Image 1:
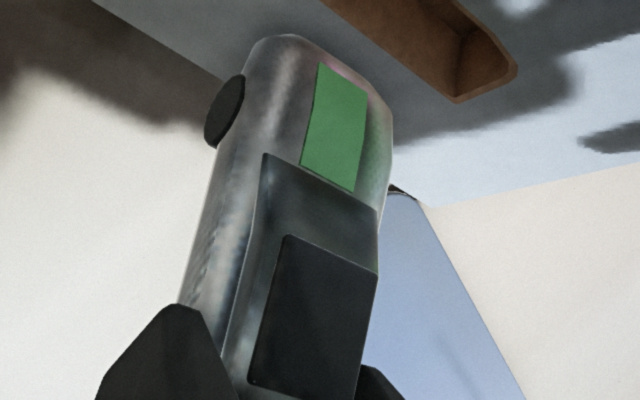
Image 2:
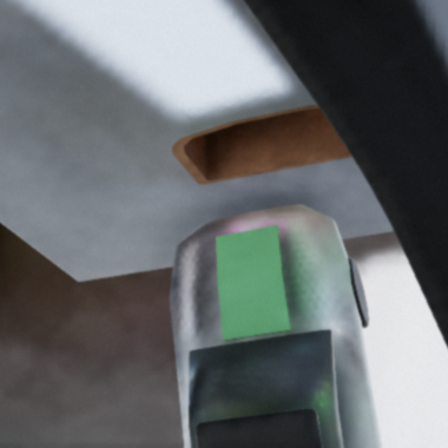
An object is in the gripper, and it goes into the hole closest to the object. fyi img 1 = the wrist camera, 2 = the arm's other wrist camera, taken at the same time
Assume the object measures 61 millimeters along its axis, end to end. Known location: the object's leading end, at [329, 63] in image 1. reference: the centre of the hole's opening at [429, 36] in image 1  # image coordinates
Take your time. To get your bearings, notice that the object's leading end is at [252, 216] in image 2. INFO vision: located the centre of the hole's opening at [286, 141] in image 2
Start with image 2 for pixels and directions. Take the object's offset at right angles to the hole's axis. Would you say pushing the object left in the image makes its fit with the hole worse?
Yes
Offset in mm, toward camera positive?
-11.0 mm
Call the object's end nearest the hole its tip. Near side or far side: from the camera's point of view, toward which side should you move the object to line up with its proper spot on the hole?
Near side
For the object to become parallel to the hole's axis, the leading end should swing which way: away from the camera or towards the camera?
Away
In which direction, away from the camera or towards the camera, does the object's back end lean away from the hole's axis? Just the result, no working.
Away
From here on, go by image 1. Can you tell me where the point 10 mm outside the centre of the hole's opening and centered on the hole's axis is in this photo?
[418, 102]
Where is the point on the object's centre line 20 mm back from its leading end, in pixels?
[294, 205]
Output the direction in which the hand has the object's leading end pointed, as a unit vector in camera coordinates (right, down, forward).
[0.22, -0.92, 0.33]
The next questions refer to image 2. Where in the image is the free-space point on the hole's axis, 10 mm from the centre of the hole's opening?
[295, 212]
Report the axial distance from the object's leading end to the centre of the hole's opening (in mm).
4.8
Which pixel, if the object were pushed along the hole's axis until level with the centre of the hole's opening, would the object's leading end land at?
[249, 186]
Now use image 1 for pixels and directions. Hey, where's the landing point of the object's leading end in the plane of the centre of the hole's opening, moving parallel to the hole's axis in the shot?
[336, 33]
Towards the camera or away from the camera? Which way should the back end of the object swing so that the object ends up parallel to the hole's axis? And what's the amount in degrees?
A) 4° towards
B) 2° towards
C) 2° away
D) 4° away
A
